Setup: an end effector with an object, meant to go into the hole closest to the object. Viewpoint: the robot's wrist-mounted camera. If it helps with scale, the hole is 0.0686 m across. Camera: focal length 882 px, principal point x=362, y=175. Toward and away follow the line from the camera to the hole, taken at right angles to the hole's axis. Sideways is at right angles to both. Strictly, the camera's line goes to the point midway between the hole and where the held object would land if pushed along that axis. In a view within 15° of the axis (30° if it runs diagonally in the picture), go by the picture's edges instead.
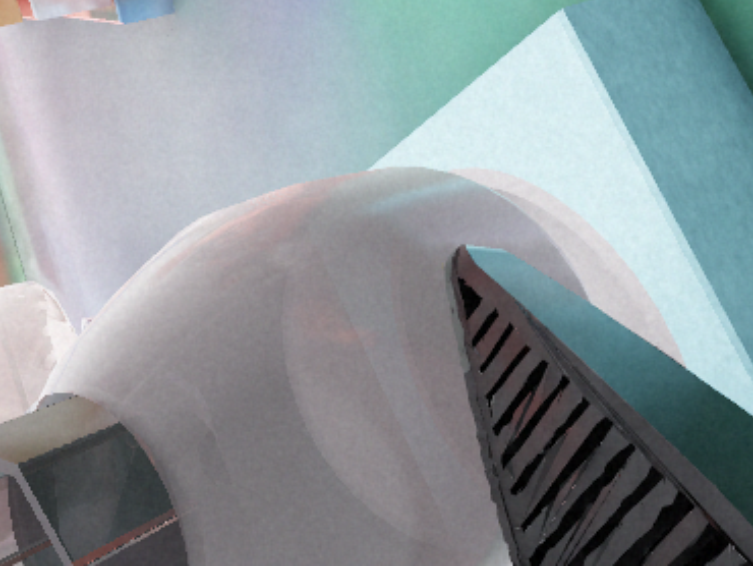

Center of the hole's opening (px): x=519, y=369
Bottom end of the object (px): x=429, y=360
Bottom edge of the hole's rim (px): x=624, y=553
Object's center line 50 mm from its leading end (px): x=213, y=472
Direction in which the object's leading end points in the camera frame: [0.60, -0.12, 0.79]
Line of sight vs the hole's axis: 55°
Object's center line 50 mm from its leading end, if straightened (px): x=157, y=504
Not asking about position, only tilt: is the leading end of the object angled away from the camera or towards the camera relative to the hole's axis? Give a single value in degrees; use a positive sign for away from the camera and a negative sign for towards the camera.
+23
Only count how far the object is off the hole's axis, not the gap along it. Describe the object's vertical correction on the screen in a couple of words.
Move it down
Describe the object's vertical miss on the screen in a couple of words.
Too far up
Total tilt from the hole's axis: 23°
